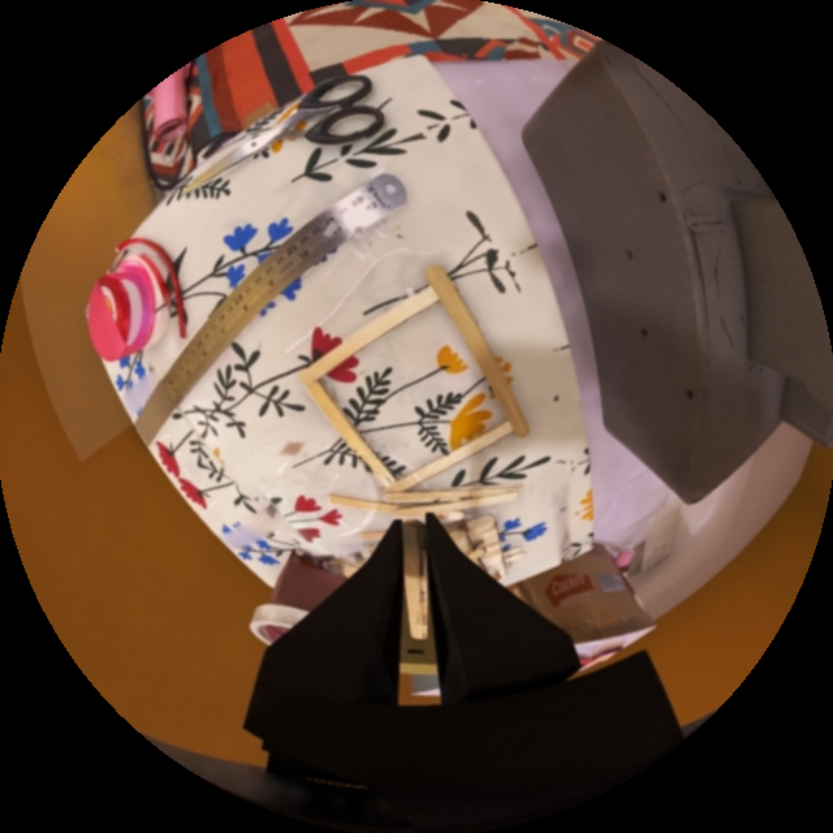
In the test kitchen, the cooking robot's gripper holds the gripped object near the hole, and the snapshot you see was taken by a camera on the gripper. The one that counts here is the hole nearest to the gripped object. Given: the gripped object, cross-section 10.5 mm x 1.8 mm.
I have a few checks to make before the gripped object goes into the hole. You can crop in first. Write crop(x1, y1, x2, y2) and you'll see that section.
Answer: crop(360, 570, 500, 710)
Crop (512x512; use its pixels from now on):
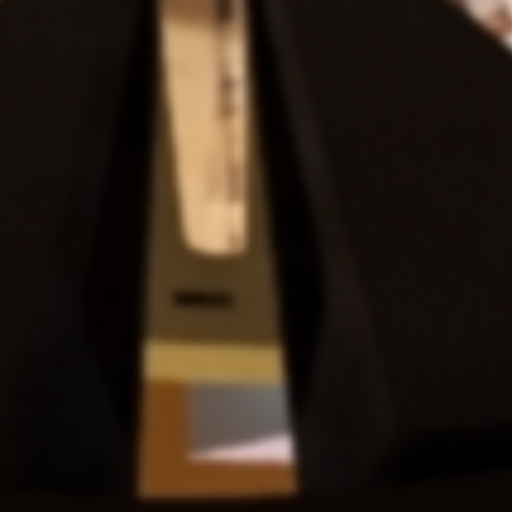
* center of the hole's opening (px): x=203, y=299
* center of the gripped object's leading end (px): x=215, y=249
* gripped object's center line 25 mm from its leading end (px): x=213, y=200
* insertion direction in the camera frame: [-0.12, 0.91, 0.40]

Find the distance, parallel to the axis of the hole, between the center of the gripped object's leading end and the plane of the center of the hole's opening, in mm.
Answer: Unclear at this size: probably 12 to 37 mm. A closer look would settle it.
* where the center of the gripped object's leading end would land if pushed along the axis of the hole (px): x=196, y=300

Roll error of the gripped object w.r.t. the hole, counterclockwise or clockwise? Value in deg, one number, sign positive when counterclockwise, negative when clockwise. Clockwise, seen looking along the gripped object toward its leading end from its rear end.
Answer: -9

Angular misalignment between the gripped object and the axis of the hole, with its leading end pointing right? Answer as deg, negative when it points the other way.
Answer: 7

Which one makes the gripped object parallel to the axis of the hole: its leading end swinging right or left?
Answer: left

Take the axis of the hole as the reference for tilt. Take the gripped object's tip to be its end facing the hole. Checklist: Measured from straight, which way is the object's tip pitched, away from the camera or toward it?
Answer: The tip is pitched 5° away from the camera.

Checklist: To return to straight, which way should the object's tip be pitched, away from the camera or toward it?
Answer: The tip should be pitched 5° toward the camera.

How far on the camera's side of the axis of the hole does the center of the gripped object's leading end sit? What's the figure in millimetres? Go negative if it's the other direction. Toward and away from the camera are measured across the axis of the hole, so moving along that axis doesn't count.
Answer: 1
